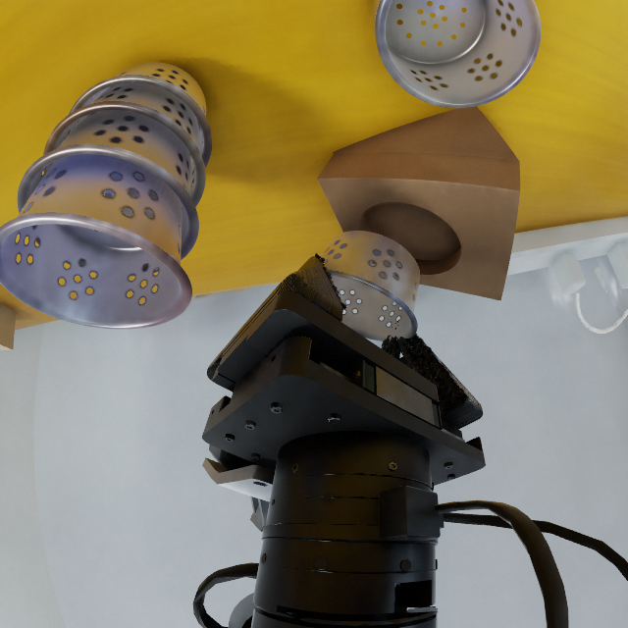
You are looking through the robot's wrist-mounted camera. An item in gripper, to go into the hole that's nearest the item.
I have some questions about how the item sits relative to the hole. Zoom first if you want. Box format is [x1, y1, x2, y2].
[270, 150, 520, 400]
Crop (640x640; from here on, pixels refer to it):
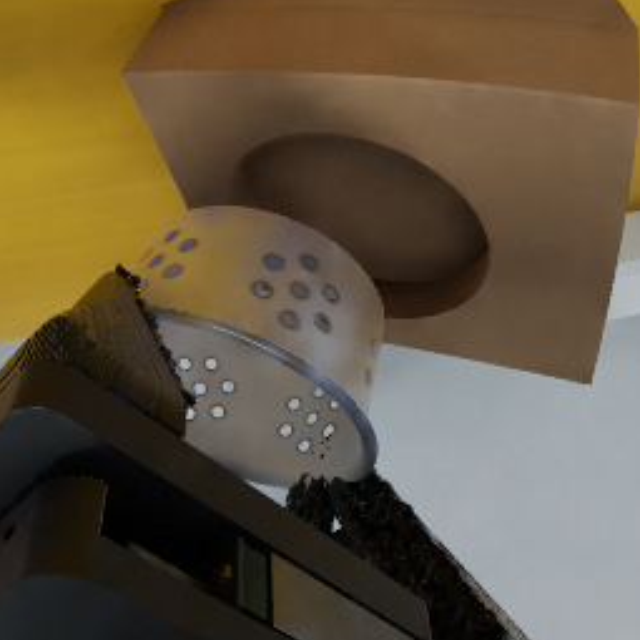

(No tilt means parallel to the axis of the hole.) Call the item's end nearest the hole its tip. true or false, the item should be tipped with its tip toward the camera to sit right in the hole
true

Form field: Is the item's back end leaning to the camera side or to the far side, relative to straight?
The back end leans 2° to the camera side.

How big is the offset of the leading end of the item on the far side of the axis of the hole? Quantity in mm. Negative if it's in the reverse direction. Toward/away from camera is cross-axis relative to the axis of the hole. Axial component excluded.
10.6

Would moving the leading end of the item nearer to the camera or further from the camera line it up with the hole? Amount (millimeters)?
10.6 mm nearer
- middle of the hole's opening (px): [354, 235]
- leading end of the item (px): [267, 286]
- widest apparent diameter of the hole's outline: 276 px
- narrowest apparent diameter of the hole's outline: 167 px
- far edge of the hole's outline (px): [324, 302]
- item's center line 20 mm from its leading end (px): [239, 353]
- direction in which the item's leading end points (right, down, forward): [0.40, -0.85, 0.34]
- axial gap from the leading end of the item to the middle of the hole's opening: 16.3 mm
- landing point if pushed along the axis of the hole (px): [287, 236]
